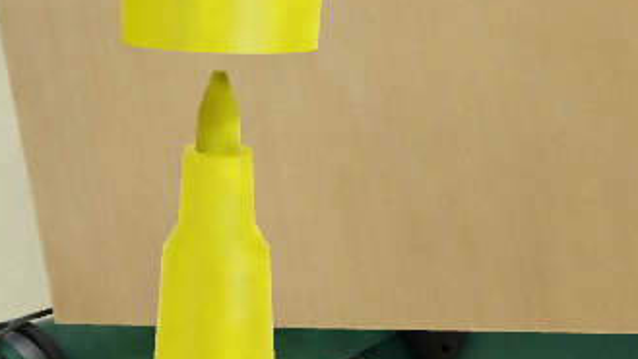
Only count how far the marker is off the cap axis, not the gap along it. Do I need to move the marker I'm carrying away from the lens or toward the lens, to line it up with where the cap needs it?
I need to move it toward the lens.

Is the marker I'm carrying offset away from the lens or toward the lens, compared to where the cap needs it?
It's offset away from the lens.

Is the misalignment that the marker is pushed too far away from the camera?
Yes

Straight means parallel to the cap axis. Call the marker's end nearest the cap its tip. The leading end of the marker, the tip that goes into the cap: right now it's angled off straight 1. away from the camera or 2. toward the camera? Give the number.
2
